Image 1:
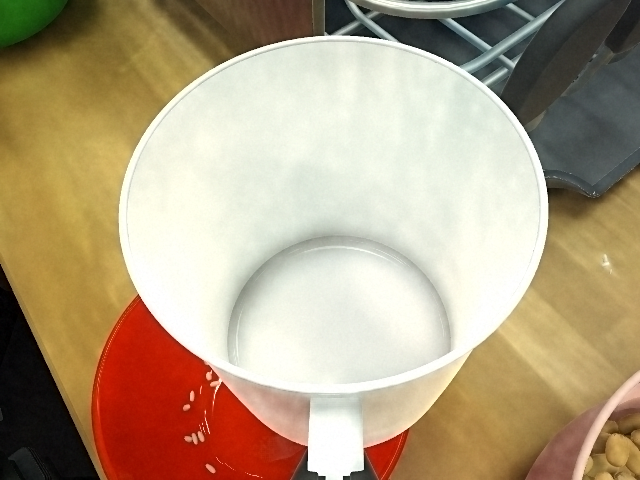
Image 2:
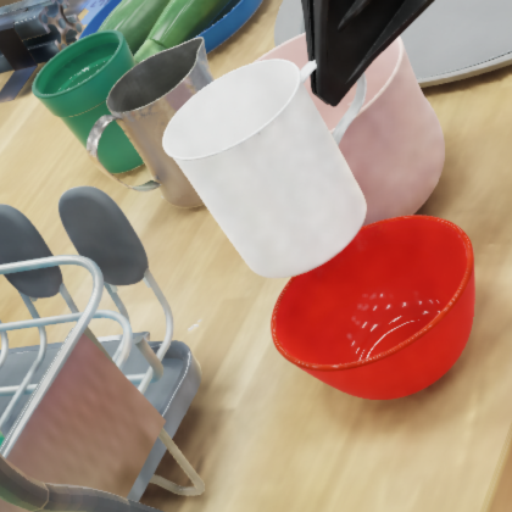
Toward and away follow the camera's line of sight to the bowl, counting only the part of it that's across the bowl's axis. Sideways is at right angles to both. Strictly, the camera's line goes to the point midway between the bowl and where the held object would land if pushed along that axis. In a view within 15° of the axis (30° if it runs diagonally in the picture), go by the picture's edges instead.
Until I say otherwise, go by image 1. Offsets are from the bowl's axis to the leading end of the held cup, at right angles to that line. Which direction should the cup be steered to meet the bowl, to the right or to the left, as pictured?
It should be steered to the left.
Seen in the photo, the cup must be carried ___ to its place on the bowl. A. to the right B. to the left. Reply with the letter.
B
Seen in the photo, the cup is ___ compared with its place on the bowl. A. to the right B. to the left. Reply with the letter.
A
